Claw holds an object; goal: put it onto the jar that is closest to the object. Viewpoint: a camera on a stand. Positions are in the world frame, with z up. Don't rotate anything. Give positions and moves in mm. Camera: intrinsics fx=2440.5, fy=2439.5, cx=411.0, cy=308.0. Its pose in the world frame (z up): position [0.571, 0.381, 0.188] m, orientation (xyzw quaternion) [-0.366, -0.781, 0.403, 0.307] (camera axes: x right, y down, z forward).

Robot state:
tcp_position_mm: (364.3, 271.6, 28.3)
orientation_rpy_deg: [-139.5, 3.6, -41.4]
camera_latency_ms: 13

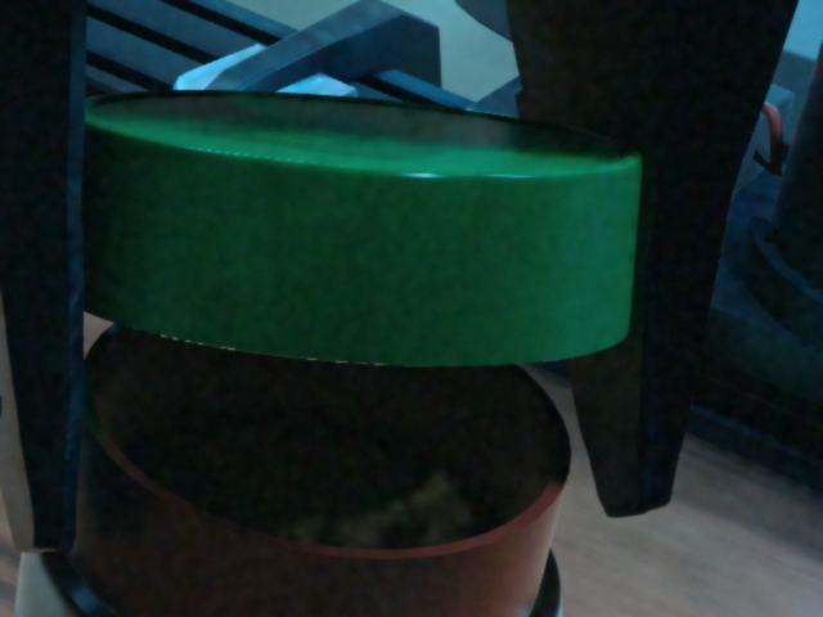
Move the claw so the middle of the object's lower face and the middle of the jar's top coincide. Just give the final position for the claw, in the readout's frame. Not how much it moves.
(365.8, 273.5, 14.9)

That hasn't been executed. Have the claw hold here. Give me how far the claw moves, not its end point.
(0.0, 0.0, 0.0)
